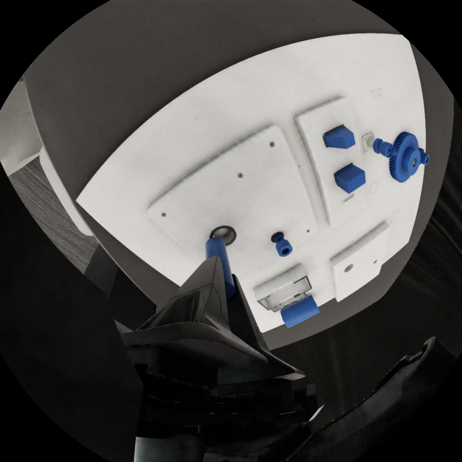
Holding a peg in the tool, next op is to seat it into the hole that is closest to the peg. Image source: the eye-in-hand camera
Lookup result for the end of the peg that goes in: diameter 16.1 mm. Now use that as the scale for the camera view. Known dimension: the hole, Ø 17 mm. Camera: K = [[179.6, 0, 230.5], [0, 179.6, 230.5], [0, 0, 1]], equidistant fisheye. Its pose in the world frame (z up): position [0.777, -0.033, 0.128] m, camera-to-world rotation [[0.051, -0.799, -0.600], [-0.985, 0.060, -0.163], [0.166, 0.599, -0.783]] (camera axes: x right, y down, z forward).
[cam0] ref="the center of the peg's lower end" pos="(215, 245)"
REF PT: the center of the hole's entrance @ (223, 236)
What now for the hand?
Swing the peg's back end 9.5° to the far side, pivoting on its leading end. Shift the peg 7.5 mm right and 2.5 mm to the near side. Then guide it straight in.
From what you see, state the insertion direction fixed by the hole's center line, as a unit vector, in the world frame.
[0.00, 0.00, -1.00]
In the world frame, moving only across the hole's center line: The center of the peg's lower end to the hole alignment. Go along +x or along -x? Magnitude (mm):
3.5 mm +x
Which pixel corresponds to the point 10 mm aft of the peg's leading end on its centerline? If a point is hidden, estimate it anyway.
(216, 252)
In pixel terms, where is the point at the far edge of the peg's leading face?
(216, 253)
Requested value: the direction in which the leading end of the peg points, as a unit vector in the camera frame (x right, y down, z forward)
[-0.14, -0.46, 0.87]
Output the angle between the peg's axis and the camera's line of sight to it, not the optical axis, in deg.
32.5
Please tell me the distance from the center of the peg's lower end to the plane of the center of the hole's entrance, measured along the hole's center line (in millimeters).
6.1
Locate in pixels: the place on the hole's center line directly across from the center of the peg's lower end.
(224, 241)
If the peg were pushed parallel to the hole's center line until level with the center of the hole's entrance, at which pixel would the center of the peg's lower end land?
(214, 240)
